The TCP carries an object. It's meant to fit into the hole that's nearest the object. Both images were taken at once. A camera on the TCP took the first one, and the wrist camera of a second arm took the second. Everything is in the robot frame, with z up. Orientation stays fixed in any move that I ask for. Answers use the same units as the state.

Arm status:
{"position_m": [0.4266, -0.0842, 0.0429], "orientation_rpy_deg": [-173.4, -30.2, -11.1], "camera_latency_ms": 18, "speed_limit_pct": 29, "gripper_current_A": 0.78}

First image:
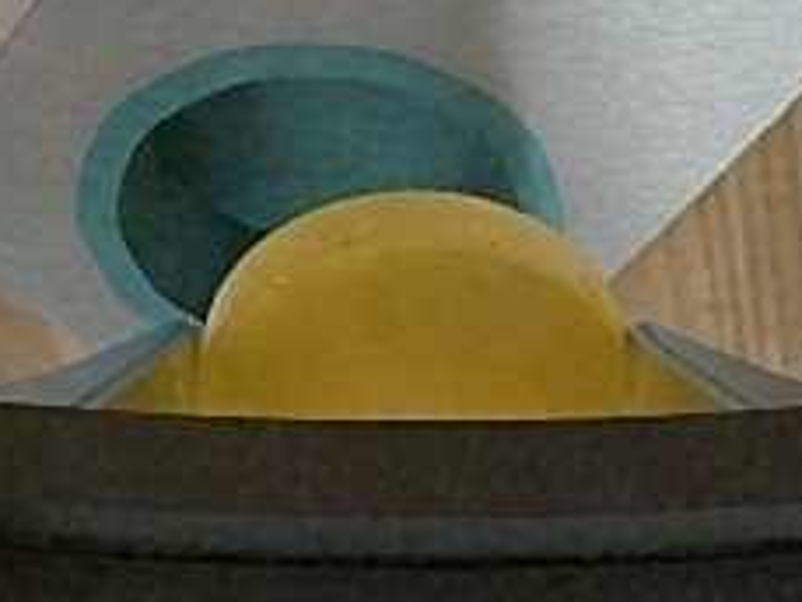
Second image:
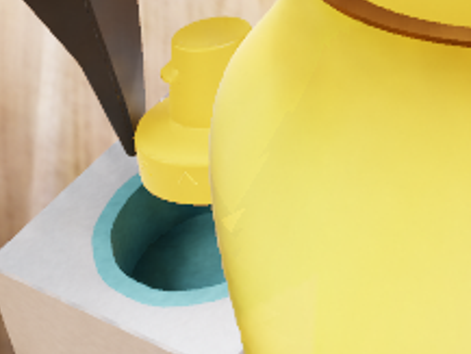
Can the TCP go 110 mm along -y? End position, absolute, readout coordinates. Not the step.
[0.4266, -0.1942, 0.0429]
